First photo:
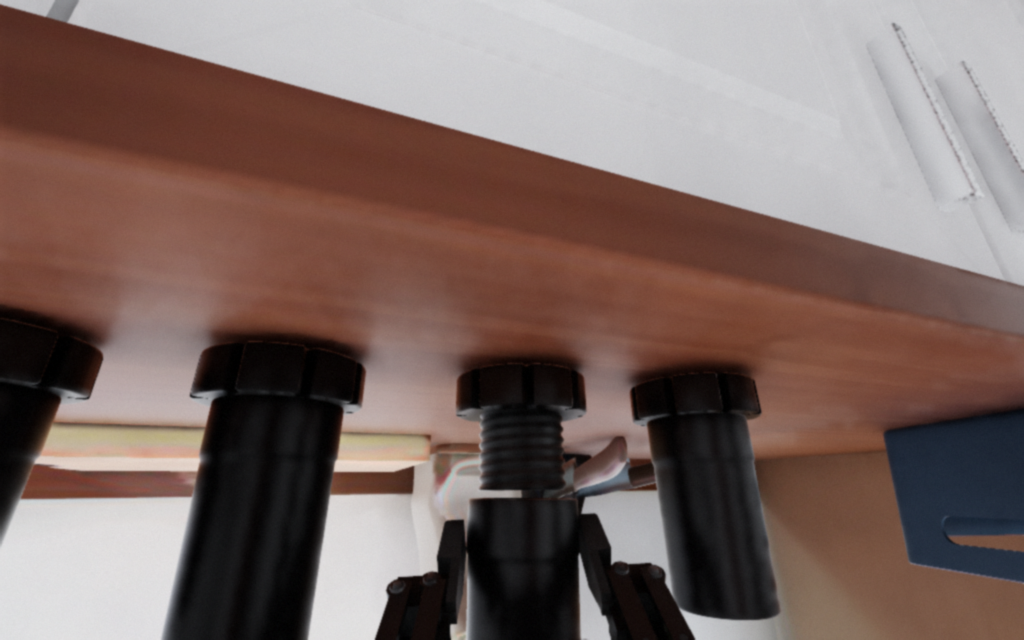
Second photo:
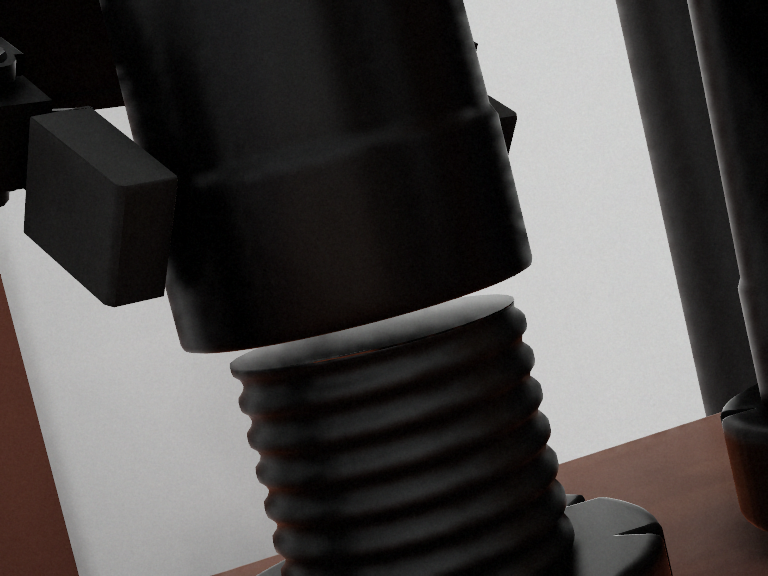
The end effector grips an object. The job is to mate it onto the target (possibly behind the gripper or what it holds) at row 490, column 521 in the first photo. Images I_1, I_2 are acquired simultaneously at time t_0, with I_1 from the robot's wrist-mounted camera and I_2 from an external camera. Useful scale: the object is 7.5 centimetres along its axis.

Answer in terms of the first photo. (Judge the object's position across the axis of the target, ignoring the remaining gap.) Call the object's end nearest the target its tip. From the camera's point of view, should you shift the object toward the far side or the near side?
The far side
